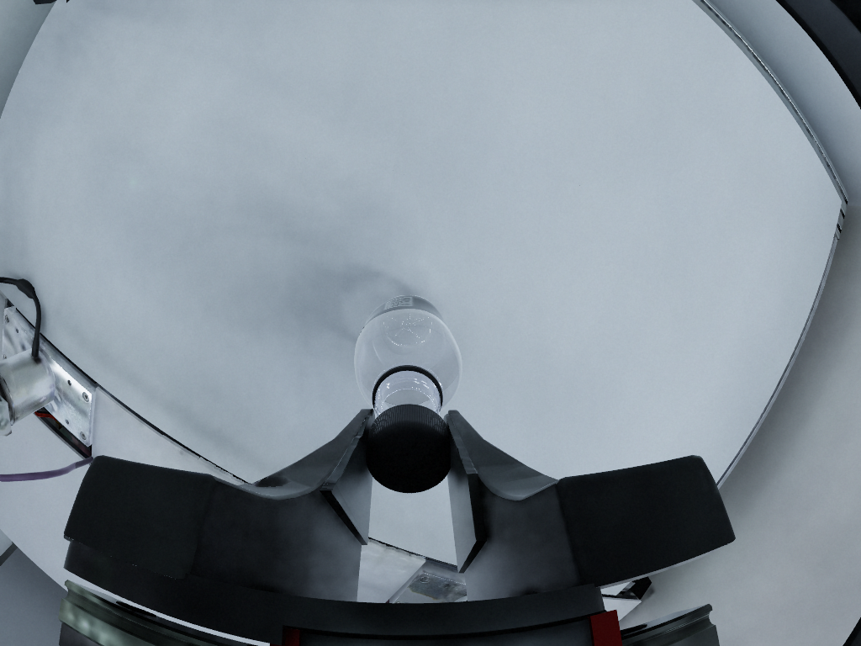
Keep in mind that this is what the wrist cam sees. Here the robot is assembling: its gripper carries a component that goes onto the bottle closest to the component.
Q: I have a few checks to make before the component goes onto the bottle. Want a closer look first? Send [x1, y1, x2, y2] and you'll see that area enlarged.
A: [330, 350, 460, 480]
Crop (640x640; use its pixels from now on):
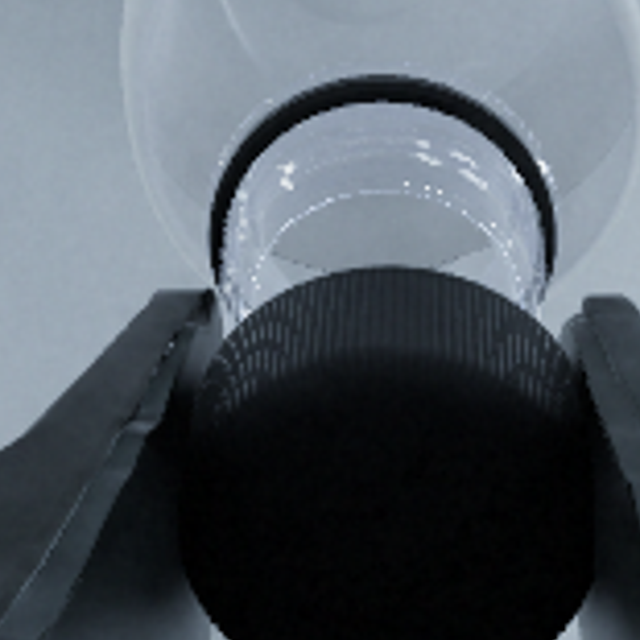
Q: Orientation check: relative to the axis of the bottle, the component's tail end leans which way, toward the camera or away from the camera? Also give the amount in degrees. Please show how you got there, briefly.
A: If it were straight, the component would be seen about 31° from end-on
It's seen about 31° from end-on
Its tail end leans 31 - 31 = 0°
=> 0°
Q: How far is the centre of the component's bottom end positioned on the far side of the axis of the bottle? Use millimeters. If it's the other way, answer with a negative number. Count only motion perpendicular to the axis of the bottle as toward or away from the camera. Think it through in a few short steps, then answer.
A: Leading end at (391, 442), bottle at (384, 318)
Gap along the axis ≈ 14.4 mm
Pushed straight on, it lands at (389, 352)
Its miss has a component of 34.7 px away from the camera
Scale that way ≈ 10.79 px/mm
Offset = 34.7 / 10.79 = 3.2 mm
=> 3.2
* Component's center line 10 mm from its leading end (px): (390, 515)
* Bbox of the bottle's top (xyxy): [232, 178, 536, 447]
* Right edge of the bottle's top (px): (538, 315)
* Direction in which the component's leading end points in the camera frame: [-0.04, -0.23, 0.97]
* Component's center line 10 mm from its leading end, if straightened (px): (393, 515)
